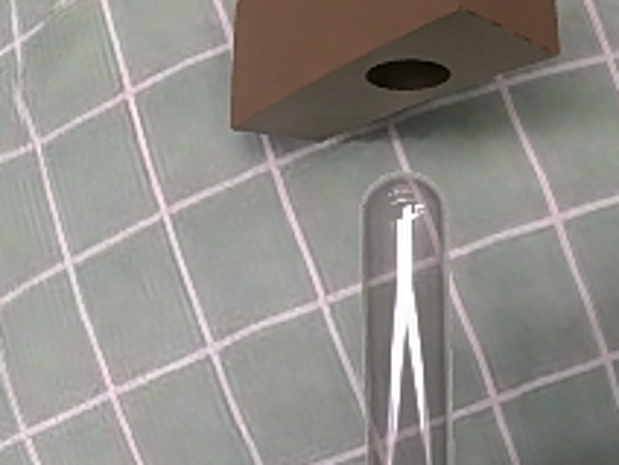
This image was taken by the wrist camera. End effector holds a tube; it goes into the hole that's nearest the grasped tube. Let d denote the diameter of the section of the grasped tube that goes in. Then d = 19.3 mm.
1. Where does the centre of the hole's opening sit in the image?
(408, 75)

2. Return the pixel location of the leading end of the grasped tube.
(402, 172)

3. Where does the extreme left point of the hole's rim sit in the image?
(365, 77)

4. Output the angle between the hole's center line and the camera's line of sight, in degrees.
68

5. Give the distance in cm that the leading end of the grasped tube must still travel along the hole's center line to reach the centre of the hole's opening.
2.53 cm

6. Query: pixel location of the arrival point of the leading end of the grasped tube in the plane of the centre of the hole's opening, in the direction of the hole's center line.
(400, 68)

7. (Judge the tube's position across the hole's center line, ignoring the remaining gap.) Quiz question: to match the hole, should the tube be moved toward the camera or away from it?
Away from it

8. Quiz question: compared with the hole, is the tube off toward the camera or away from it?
Toward it

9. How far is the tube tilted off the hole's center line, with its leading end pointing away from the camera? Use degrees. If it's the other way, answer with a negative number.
0

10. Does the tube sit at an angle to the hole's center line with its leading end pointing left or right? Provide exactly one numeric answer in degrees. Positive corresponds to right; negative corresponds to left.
0

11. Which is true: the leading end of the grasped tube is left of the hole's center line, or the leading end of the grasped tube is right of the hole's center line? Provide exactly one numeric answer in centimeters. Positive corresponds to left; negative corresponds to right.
0.17
